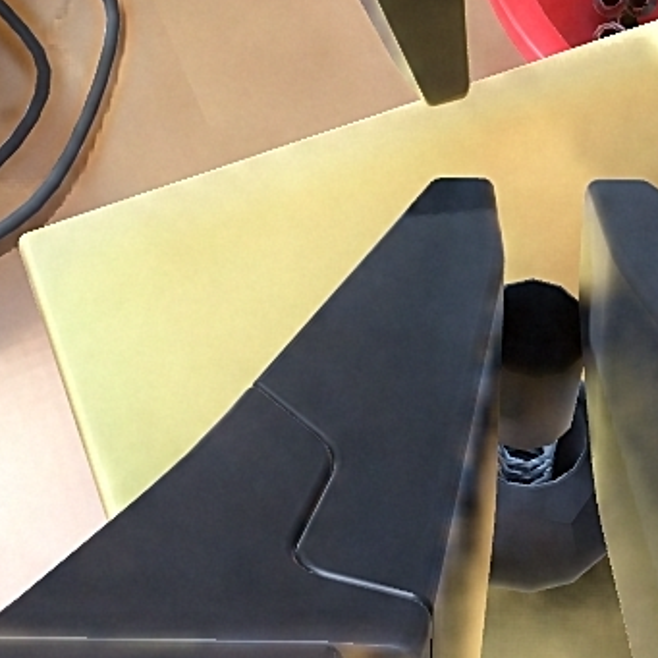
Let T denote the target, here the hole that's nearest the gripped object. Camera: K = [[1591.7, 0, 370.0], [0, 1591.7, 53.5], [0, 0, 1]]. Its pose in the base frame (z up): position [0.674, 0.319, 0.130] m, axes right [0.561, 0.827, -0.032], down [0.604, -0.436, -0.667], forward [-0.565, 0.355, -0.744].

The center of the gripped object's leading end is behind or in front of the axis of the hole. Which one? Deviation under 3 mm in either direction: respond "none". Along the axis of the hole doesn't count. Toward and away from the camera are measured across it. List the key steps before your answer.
Bottom at [523, 404], hole at [527, 428]
Gap along the axis ≈ 4.2 mm
Pushed straight in, it lands at [521, 432]
Its miss has a component of 4.4 px toward the viewer
Scale that way ≈ 11.67 px/mm
Offset = 4.4 / 11.67 = 0.4 mm
Answer: none
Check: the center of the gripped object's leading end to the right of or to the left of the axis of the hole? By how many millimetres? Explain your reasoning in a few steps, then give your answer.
Bottom at [523, 404], hole at [527, 428]
Gap along the axis ≈ 4.2 mm
Pushed straight in, it lands at [521, 432]
Its miss has a component of 5.6 px to the left
Scale that way ≈ 13.06 px/mm
Offset = 5.6 / 13.06 = 0.4 mm
Answer: left, 0.4 mm
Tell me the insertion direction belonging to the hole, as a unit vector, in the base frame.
[0.00, 0.00, -1.00]
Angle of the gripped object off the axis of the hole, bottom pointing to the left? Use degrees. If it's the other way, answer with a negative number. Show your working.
Bottom at [523, 404]
10 mm back along its center line: [532, 342]
If it were straight, that would be at [529, 333]
The difference has a component of 4.1 px to the right
At about 14.34 px/mm, that's 4.1 / 14.34 = 0.3 mm
Its top leans asin(0.3 / 10) = 2° that way, so its bottom points to the left
Answer: 2
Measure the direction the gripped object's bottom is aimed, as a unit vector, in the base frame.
[-0.07, 0.03, -1.00]
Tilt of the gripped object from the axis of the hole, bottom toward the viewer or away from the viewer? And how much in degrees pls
away, 4°
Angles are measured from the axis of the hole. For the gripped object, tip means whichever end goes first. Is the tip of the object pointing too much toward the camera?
No
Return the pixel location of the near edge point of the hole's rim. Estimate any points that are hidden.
[522, 483]
